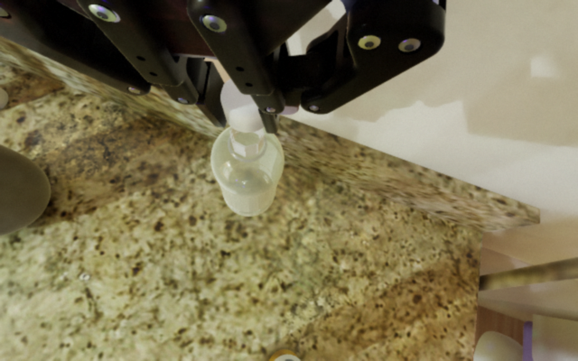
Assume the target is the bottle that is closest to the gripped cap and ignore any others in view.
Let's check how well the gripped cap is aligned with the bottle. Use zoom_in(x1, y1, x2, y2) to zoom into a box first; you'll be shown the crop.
zoom_in(200, 70, 300, 170)
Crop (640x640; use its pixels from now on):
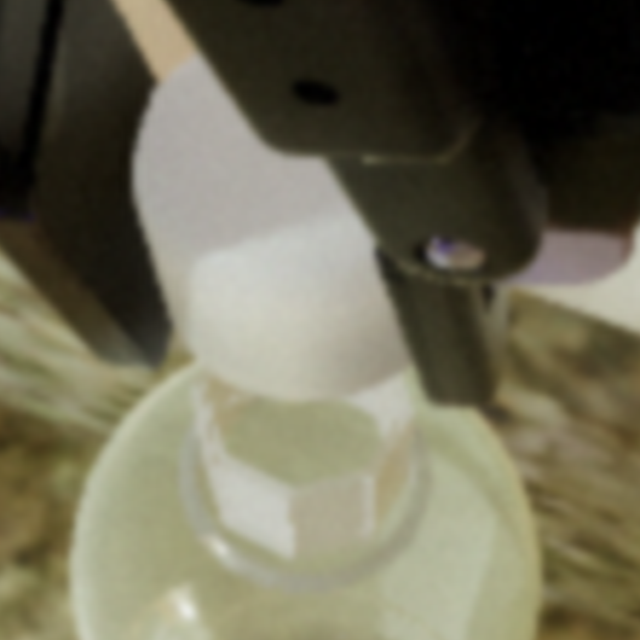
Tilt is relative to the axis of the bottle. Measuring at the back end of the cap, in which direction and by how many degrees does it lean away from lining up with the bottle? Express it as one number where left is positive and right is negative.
+6°
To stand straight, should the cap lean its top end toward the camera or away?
toward
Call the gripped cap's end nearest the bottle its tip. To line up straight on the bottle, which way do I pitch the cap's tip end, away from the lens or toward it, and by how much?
Away from the lens, 5°
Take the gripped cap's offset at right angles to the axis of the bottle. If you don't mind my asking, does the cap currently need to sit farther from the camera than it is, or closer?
closer
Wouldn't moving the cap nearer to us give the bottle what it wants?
Yes
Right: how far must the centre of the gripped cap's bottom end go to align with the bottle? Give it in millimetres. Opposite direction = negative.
-1.3
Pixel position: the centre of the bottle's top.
(303, 398)
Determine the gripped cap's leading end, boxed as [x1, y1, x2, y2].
[165, 158, 458, 403]
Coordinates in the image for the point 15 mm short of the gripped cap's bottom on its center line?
(291, 171)
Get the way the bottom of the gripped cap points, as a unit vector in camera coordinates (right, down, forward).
[-0.02, 0.38, 0.93]
